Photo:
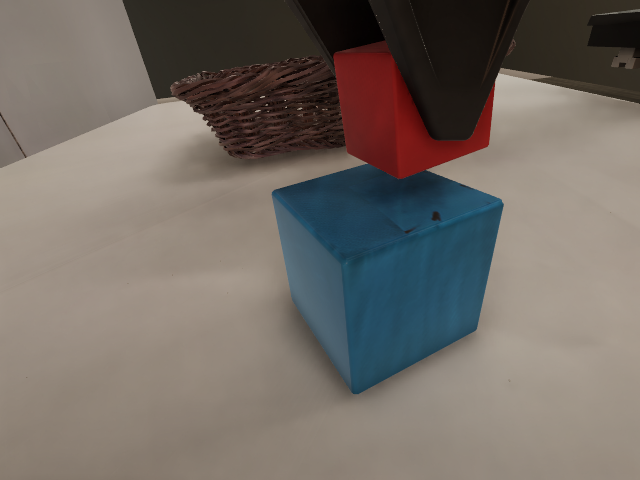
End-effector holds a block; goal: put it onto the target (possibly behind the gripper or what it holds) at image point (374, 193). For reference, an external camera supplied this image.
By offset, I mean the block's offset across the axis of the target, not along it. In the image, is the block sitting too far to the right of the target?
Yes

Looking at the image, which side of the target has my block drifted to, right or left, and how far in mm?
Right, 10.9 mm

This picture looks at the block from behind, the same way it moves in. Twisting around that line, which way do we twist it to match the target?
Counterclockwise.

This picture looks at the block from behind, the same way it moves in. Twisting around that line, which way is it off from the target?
Clockwise.

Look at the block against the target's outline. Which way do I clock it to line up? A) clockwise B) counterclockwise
B

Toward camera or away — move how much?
8.8 mm toward the camera.

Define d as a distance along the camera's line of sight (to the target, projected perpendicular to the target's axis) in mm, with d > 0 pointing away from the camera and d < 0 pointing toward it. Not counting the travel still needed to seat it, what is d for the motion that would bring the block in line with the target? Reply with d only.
-8.8

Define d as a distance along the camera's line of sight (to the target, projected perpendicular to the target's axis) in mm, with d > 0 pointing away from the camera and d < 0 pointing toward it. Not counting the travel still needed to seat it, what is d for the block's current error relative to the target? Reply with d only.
8.8

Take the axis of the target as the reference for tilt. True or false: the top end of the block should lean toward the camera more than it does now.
False

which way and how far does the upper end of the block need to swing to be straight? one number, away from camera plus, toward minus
+2°

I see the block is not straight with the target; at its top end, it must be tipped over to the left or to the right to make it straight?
It must be tipped to the right.

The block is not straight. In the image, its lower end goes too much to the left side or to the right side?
right
